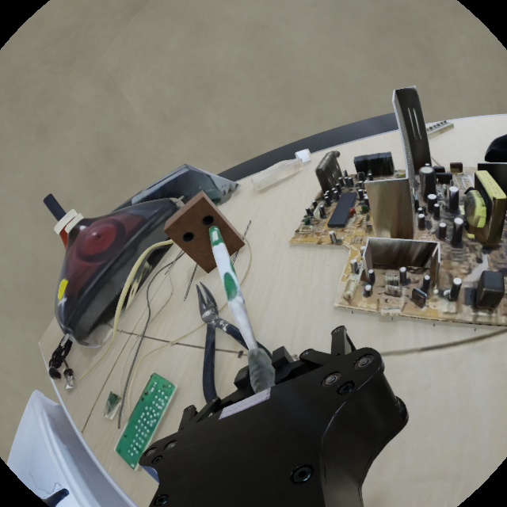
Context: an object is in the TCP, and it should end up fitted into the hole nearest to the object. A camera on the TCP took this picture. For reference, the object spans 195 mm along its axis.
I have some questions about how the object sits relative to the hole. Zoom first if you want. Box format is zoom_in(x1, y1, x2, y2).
zoom_in(170, 170, 270, 270)
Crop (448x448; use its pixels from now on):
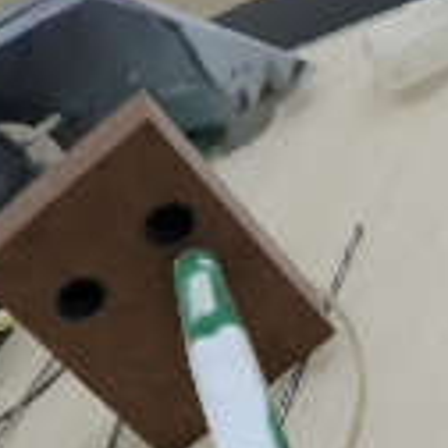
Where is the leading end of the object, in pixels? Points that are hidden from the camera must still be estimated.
x=193, y=265
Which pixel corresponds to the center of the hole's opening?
x=169, y=225
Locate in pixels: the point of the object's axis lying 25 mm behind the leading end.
x=208, y=314
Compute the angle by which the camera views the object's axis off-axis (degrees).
28
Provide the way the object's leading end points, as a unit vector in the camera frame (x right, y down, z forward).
[-0.29, -0.53, 0.80]
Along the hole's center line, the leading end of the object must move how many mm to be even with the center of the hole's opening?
Unclear at this size: roughly 0 to 20 mm. A closer look would help.
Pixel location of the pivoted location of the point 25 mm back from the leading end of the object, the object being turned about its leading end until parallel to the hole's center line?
x=204, y=307
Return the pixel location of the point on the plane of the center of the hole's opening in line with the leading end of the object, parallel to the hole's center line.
x=189, y=249
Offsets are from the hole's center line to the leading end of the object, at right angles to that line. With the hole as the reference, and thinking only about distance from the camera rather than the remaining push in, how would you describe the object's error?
Further from the camera than the target
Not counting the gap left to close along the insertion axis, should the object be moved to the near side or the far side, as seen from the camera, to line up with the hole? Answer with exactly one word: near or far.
near
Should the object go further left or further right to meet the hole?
left
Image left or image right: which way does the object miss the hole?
Image right
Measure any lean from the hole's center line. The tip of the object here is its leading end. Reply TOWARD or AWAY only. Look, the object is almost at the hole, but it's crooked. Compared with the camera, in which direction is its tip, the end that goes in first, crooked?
TOWARD
